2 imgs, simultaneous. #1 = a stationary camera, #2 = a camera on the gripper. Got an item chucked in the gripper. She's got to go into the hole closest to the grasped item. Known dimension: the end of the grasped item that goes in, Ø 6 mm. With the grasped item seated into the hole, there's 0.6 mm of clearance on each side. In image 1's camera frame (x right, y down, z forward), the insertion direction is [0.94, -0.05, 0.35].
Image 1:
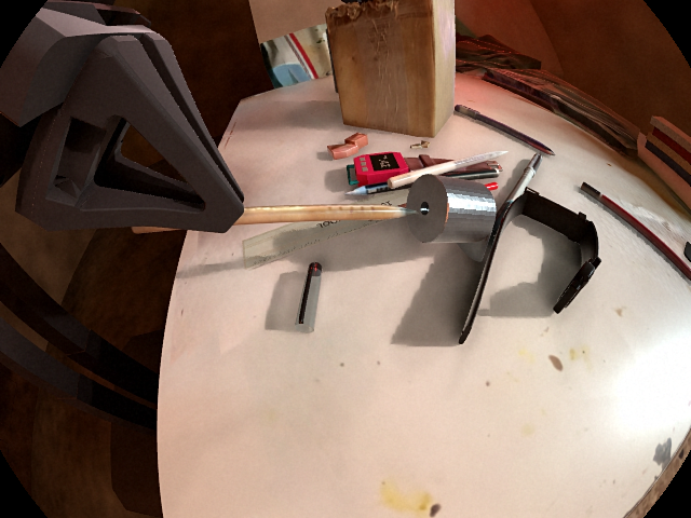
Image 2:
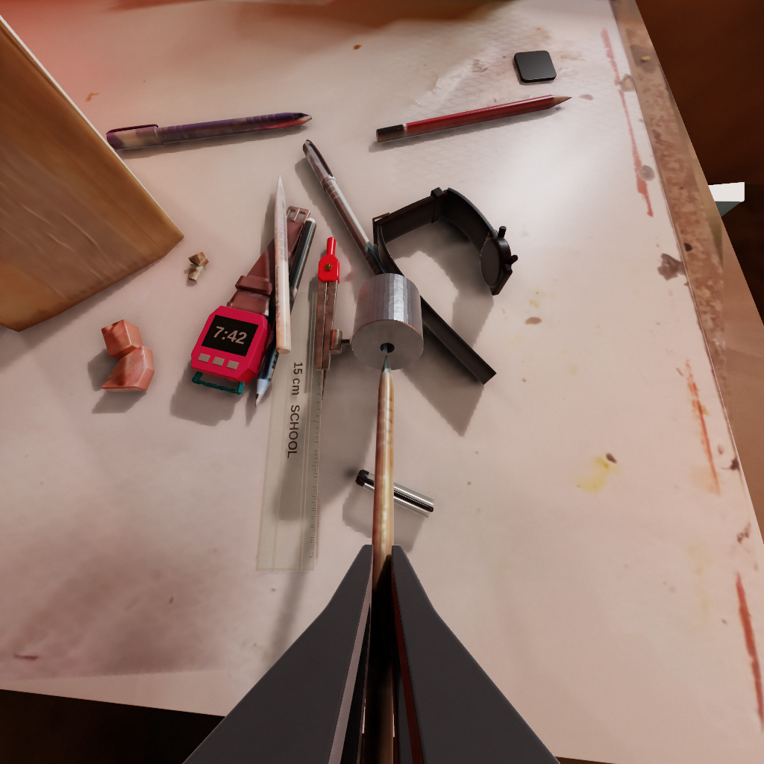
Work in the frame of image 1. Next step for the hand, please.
Move the item 2 mm up in the image and 2 mm toward the camera. Then push it straight in.
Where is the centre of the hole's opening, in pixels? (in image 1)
(424, 208)
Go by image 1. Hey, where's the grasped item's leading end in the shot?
(418, 212)
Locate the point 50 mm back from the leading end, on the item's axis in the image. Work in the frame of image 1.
(323, 212)
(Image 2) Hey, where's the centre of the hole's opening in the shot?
(387, 347)
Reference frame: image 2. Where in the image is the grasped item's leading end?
(386, 355)
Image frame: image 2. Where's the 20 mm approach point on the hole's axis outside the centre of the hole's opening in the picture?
(386, 379)
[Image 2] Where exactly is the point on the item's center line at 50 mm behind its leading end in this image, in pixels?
(384, 450)
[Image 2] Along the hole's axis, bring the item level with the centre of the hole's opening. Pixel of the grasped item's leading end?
(386, 351)
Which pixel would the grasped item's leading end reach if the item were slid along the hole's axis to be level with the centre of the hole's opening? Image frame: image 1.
(422, 212)
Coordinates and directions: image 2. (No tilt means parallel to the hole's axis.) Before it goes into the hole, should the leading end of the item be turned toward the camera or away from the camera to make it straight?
away
